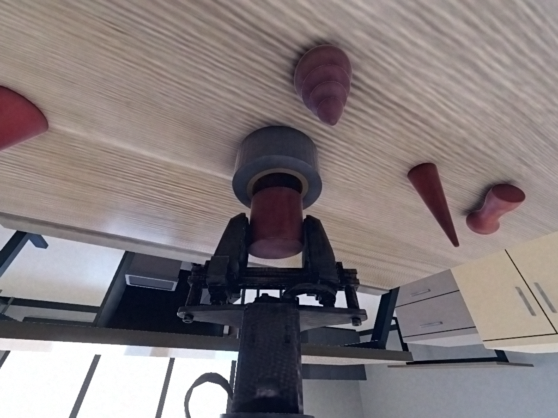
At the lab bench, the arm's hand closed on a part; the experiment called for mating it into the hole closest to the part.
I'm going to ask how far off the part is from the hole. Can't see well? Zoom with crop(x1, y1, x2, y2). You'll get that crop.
crop(180, 130, 320, 270)
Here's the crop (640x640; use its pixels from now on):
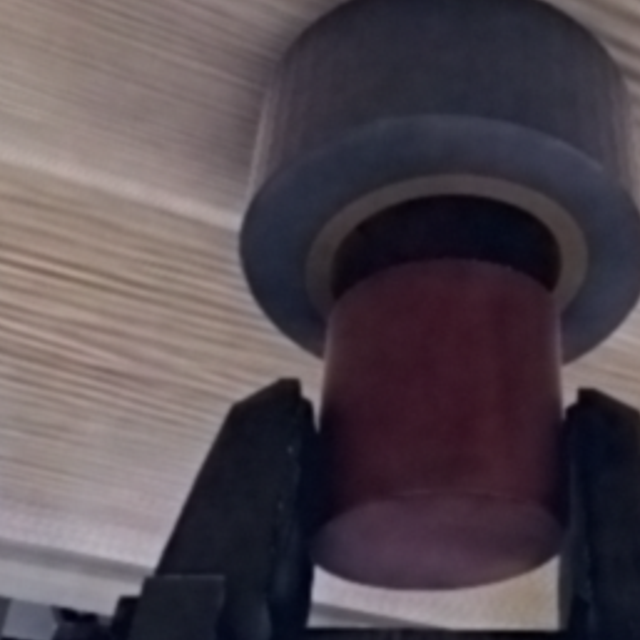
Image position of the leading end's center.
(441, 326)
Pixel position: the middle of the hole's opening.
(444, 276)
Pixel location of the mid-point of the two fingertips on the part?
(439, 431)
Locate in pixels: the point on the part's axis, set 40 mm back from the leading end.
(435, 547)
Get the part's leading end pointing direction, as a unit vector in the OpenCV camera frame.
[0.02, -0.85, 0.53]
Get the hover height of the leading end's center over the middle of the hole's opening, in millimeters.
8.2 mm
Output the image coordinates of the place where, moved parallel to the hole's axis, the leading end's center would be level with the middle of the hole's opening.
(443, 289)
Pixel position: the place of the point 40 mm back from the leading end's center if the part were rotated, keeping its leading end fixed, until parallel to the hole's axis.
(435, 539)
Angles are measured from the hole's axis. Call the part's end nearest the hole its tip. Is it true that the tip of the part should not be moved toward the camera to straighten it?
Yes
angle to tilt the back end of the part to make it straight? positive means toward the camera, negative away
+4°
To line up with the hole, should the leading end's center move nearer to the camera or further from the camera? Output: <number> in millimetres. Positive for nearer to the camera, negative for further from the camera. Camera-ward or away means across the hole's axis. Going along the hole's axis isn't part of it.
+3.6
